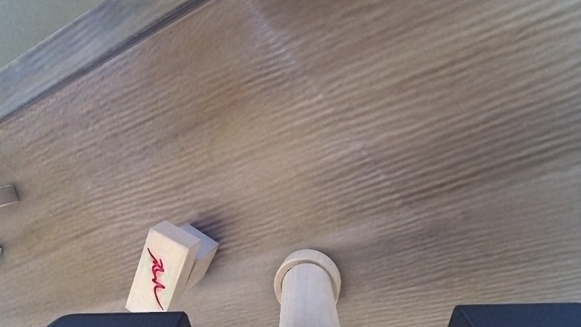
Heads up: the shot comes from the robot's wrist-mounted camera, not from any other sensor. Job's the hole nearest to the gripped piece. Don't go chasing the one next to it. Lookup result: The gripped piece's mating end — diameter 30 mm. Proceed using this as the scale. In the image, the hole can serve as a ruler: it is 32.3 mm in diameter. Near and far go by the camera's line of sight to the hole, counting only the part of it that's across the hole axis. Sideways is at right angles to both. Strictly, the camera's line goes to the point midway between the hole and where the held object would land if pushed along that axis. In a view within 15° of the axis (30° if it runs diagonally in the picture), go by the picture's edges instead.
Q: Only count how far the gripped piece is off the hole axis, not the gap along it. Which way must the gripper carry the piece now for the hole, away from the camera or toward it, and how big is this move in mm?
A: Away from the camera, 6 mm.
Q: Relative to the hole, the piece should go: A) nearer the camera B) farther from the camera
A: B
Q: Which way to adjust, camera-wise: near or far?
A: Far.
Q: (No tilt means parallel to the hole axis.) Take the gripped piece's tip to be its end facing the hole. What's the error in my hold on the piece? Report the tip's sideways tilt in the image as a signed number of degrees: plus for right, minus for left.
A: -14°
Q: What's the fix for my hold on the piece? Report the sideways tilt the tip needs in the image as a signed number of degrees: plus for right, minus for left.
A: 14°
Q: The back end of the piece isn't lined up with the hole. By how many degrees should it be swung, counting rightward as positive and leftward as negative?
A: -14°
